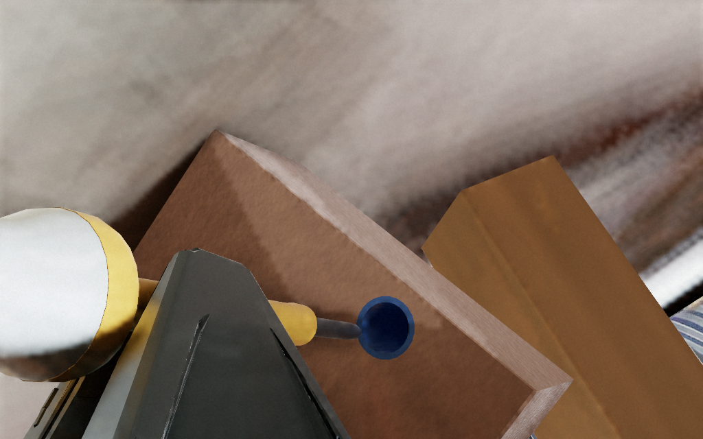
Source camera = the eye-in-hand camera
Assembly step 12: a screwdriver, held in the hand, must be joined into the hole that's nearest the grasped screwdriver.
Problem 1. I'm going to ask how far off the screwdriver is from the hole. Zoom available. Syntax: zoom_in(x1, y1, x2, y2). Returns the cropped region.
zoom_in(280, 259, 460, 439)
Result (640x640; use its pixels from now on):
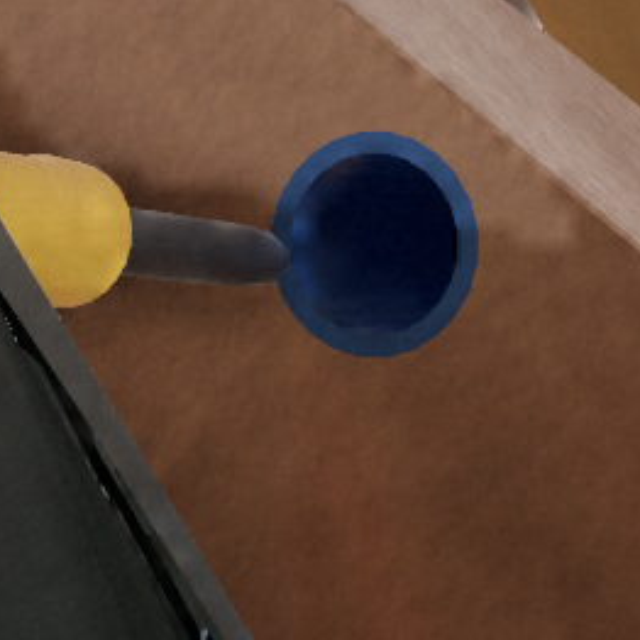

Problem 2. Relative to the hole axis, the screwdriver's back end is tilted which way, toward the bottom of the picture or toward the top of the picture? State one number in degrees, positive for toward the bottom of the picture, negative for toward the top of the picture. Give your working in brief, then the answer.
Leading end at [287, 261]
20 mm back along its center line: [80, 235]
If it were straight, that would be at [90, 261]
The difference has a component of 25.3 px toward the top of the picture
At about 24.11 px/mm, that's 25.3 / 24.11 = 1.0 mm
Its back end leans asin(1.0 / 20) = 3° that way, so its leading end points toward the bottom of the picture
Final answer: -3

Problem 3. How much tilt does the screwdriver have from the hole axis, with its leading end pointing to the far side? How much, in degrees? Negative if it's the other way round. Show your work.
If it were straight, the screwdriver would be seen about 24° from end-on
It's seen about 26° from end-on
Its back end leans 26 - 24 = 2° to the far side, so its leading end points to the near side
Final answer: -2

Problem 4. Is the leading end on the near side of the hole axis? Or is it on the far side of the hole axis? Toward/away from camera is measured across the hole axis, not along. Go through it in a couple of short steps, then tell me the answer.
Leading end at [287, 261], hole at [372, 243]
Gap along the axis ≈ 4.7 mm
Pushed straight in, it lands at [325, 261]
Its miss has a component of 47.2 px to the far side
Scale that way ≈ 18.58 px/mm
Offset = 47.2 / 18.58 = 2.5 mm
Final answer: Far side

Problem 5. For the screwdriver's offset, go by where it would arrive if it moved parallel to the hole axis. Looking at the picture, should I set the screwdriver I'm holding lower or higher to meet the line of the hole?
higher

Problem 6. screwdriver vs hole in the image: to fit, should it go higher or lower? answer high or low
high

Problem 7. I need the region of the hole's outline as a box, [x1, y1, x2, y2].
[290, 153, 457, 335]

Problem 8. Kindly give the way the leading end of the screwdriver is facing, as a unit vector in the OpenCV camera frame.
[0.44, 0.18, 0.88]

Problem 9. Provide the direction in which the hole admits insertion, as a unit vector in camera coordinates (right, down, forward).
[0.42, 0.13, 0.90]
